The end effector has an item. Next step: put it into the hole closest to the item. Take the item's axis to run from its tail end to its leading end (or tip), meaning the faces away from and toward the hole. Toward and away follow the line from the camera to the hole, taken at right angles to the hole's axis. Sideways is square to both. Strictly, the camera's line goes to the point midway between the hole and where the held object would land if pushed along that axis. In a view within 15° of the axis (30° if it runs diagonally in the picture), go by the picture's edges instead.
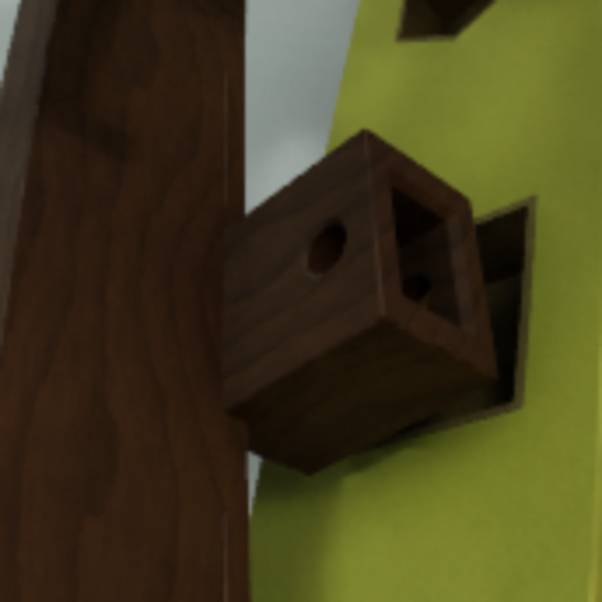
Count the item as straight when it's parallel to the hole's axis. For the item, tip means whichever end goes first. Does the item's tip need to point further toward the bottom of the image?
Yes

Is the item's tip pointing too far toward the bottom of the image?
No

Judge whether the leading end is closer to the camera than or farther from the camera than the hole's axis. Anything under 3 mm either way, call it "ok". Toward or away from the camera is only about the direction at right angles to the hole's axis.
closer

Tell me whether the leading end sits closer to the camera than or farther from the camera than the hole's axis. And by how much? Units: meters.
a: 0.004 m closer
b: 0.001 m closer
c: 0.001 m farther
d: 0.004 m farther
a

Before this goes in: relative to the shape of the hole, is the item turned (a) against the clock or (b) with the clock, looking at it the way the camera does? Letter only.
a

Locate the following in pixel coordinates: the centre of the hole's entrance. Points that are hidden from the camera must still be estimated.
[415, 333]

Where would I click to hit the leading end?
[390, 338]

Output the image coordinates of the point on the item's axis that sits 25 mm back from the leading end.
[244, 262]

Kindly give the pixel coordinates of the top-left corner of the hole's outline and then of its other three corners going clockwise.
[338, 280], [527, 204], [513, 402], [305, 459]

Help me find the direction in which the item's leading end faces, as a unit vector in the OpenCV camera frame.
[0.70, 0.29, 0.65]

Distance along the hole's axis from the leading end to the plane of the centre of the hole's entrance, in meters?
0.006 m

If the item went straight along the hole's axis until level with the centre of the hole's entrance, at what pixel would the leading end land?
[417, 359]

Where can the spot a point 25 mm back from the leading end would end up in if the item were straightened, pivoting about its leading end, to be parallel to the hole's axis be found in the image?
[254, 237]

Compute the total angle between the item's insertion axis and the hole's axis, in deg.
8
